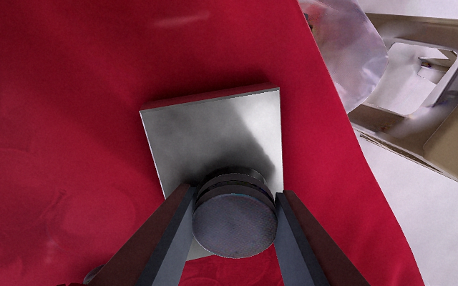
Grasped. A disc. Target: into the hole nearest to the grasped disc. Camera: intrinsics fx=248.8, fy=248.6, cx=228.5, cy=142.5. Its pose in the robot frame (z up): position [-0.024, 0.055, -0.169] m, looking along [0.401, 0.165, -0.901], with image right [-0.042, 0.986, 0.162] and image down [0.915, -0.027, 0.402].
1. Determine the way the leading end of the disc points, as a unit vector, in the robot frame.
[-0.05, 0.21, -0.98]
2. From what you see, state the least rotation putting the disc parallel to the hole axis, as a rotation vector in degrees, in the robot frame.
[-12, -3, 0]
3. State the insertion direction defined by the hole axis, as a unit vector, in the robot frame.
[0.00, 0.00, -1.00]
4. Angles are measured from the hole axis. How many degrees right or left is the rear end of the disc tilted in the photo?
12.2° left.
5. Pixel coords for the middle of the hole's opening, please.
x=231, y=199
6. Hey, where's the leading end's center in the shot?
x=235, y=205
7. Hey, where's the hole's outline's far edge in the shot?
x=239, y=227
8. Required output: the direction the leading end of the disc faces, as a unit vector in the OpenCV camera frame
[0.05, -0.44, 0.89]
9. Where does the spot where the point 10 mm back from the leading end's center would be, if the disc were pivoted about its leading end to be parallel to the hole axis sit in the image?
x=239, y=222
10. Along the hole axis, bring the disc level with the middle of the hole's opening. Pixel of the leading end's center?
x=232, y=197
